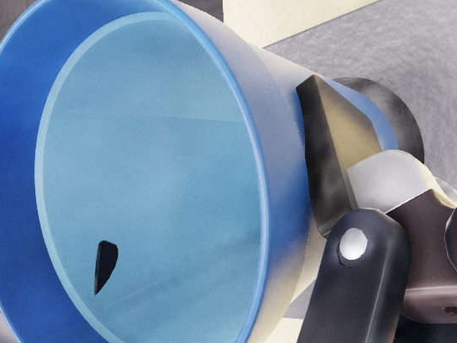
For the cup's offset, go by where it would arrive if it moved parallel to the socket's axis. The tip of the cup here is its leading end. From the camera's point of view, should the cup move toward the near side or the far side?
Toward the far side.
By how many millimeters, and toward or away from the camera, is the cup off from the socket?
0.8 mm toward the camera.
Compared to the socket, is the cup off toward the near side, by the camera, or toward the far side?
Toward the near side, 0.8 mm.
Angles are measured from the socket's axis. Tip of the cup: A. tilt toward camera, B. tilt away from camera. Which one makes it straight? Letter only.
A
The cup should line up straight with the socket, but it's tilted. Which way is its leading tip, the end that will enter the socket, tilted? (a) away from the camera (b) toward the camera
a
